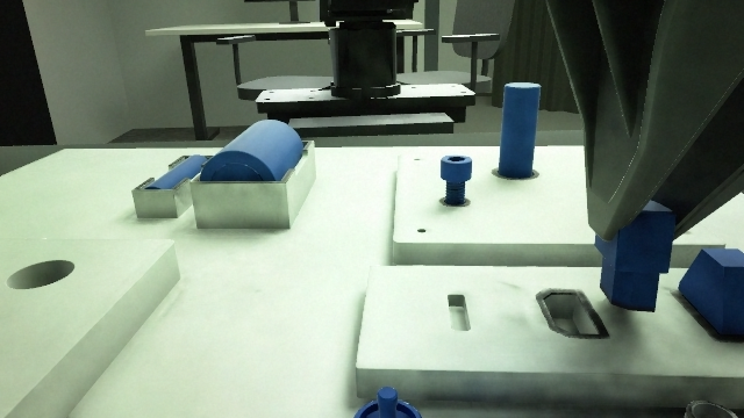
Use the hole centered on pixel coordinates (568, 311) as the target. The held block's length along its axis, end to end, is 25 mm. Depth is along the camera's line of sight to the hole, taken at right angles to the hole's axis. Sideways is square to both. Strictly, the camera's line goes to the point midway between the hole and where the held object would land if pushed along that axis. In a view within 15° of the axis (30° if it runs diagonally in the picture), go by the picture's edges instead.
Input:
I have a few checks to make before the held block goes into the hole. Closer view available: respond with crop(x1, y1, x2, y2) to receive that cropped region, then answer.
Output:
crop(480, 178, 720, 418)
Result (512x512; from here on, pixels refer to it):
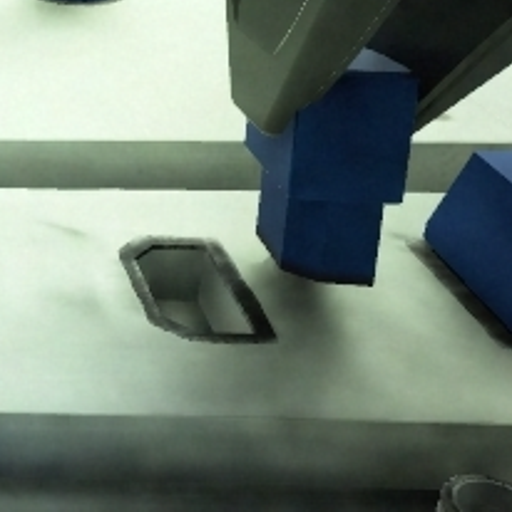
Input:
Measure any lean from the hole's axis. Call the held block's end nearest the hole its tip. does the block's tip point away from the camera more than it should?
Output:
no
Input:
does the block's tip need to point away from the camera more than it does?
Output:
yes
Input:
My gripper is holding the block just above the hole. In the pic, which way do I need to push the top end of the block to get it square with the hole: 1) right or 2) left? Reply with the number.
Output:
1
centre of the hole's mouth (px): [188, 285]
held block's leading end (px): [307, 253]
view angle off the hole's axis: 58°
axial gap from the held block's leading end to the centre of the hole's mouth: 4.8 mm
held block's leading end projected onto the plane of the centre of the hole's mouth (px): [300, 286]
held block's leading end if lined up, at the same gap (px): [193, 252]
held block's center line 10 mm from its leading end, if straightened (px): [320, 180]
